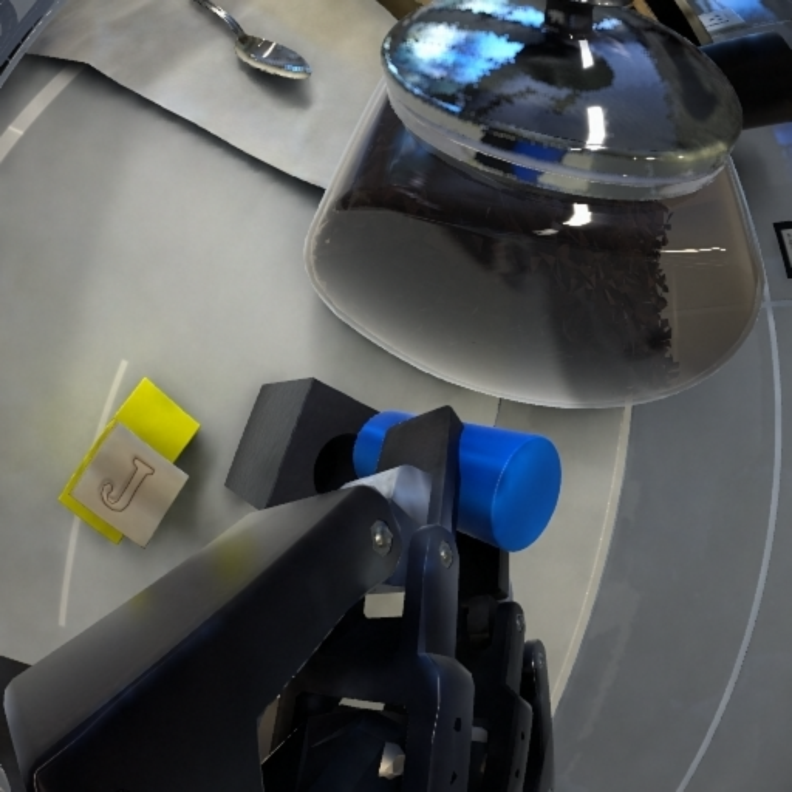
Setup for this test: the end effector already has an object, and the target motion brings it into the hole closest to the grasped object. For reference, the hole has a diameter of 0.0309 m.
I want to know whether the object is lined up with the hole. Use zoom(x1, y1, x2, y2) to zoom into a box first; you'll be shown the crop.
zoom(210, 290, 540, 620)
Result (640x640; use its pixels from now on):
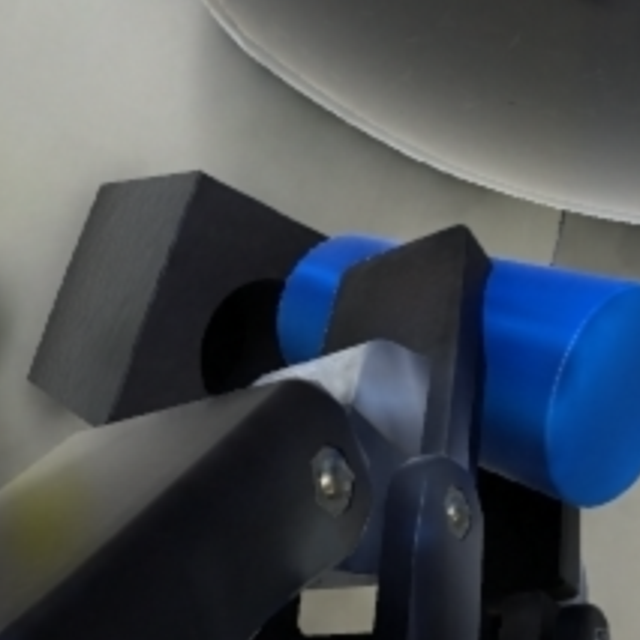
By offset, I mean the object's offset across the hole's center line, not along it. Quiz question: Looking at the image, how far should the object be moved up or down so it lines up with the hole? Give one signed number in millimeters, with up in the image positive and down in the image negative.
-10.4 mm
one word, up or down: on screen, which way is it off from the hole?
up
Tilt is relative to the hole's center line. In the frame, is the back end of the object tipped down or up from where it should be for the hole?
down
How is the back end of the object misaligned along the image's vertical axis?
Tilted down
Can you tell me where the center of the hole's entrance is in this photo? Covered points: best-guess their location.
[268, 354]
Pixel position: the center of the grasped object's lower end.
[346, 314]
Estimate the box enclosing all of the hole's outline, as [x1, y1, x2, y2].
[200, 278, 330, 429]
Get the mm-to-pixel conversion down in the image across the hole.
4.9
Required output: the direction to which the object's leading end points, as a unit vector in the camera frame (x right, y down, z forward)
[-0.59, -0.07, 0.81]
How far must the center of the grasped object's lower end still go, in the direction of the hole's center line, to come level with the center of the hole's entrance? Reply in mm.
21.2 mm
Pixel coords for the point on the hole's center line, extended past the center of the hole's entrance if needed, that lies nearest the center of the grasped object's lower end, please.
[332, 370]
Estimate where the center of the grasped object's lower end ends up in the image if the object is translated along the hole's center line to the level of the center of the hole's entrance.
[281, 305]
